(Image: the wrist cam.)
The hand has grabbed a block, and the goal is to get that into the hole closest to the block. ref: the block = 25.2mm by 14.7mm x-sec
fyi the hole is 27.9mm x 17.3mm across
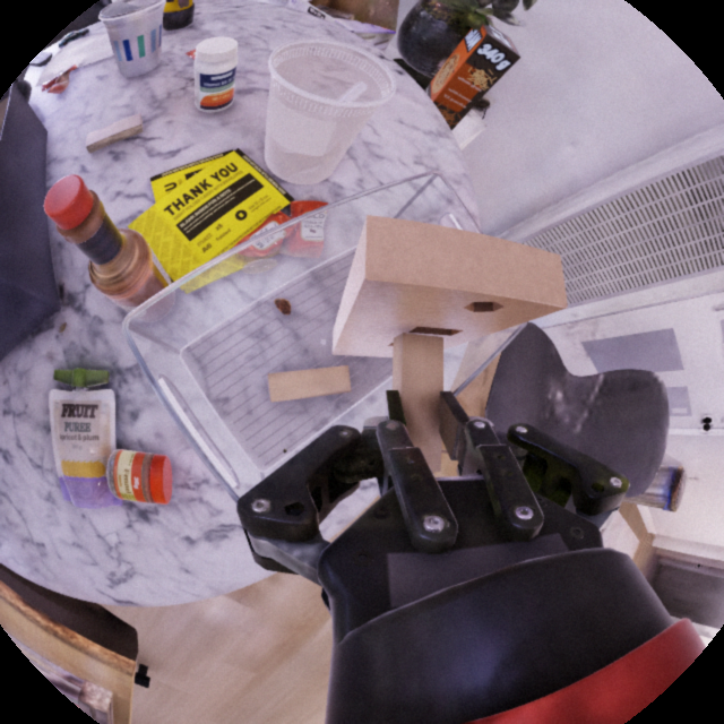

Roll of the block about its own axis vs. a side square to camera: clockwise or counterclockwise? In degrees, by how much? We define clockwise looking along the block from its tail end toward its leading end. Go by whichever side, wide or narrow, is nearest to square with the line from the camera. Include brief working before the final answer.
Across its leading end, its midline runs from (397, 335) to (437, 339)
Square to the camera, that would run from (396, 337) to (440, 337)
So it's rolled about 24° clockwise
So: Clockwise, 24°
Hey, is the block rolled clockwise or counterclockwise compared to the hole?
Clockwise
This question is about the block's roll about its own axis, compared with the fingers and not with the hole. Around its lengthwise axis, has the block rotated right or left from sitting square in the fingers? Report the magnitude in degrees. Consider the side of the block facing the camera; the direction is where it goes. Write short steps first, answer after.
Across its leading end, its midline runs from (397, 335) to (437, 339)
Square in the fingers, that would run from (396, 336) to (439, 338)
So it's rolled about 14° right
So: Right, 14°
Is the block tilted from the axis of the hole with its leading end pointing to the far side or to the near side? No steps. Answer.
Far side
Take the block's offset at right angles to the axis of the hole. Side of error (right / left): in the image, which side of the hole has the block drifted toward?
Left
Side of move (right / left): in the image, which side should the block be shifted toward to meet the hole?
Right
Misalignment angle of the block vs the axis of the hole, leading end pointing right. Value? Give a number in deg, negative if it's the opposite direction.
0
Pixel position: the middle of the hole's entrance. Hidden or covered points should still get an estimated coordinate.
(435, 331)
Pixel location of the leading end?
(418, 337)
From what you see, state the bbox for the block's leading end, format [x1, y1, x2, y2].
[392, 332, 443, 341]
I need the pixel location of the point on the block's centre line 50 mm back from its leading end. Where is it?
(416, 426)
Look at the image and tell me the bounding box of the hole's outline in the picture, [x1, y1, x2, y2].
[408, 326, 464, 335]
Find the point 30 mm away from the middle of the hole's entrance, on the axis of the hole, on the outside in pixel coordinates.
(435, 384)
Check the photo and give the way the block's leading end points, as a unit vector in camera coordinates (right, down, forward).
[0.03, -0.99, 0.14]
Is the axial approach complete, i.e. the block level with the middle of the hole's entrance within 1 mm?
No
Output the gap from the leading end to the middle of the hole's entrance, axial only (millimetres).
3.6 mm
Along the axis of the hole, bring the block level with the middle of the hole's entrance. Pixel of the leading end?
(418, 331)
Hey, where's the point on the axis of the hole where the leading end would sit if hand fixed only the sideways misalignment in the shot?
(435, 337)
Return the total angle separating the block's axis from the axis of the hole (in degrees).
2°
